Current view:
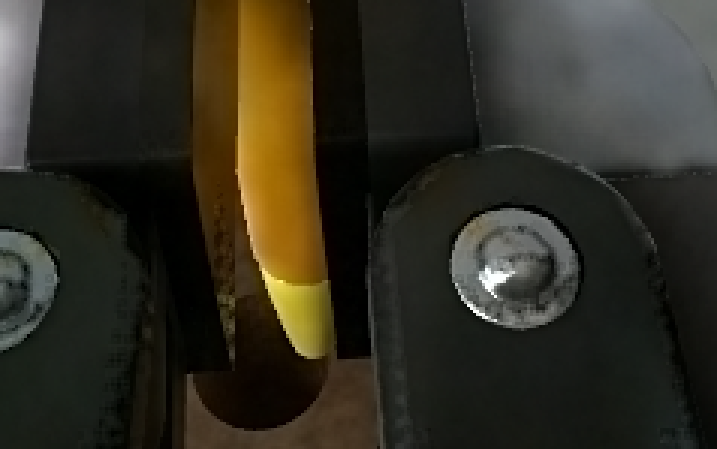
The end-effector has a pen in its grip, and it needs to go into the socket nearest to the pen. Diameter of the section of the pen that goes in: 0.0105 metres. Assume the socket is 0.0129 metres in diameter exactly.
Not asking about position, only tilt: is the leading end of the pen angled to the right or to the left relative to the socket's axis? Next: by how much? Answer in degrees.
1.3° left

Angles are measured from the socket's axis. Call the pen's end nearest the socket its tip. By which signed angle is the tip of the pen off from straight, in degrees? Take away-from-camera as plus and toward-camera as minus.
-4.5°

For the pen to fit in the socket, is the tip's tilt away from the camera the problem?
No

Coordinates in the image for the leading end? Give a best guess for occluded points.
(314, 337)

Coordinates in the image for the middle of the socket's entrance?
(260, 359)

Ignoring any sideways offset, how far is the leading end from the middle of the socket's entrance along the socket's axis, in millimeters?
2.8 mm

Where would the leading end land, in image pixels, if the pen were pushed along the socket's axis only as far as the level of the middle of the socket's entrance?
(316, 351)

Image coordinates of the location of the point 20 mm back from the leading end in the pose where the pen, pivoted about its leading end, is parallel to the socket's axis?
(301, 223)
